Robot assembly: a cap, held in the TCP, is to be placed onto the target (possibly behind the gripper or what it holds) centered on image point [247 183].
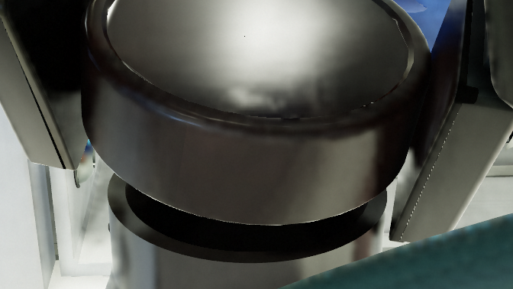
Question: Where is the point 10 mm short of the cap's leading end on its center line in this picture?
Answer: [255, 50]

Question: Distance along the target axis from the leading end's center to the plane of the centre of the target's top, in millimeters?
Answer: 11 mm

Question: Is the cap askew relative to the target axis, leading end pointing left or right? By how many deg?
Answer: 6° left

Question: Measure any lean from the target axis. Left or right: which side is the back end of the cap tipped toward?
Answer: Right

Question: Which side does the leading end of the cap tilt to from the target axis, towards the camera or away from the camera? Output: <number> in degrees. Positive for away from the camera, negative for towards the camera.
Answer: 13

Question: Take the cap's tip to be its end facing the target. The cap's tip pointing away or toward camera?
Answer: away

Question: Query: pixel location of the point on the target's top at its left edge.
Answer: [107, 182]

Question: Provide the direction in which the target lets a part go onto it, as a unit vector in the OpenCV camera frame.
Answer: [0.00, 0.90, 0.43]

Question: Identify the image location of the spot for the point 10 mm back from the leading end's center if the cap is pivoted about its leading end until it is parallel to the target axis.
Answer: [247, 42]

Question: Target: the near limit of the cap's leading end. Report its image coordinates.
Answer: [241, 226]

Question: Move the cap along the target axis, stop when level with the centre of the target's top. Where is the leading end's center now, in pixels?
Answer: [246, 183]

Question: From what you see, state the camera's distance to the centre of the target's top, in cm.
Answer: 11.5 cm

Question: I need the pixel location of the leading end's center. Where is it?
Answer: [247, 112]

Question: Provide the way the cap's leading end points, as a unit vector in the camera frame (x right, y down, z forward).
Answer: [-0.11, 0.78, 0.62]

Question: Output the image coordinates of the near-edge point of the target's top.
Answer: [246, 262]

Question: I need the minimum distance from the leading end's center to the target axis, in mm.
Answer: 0
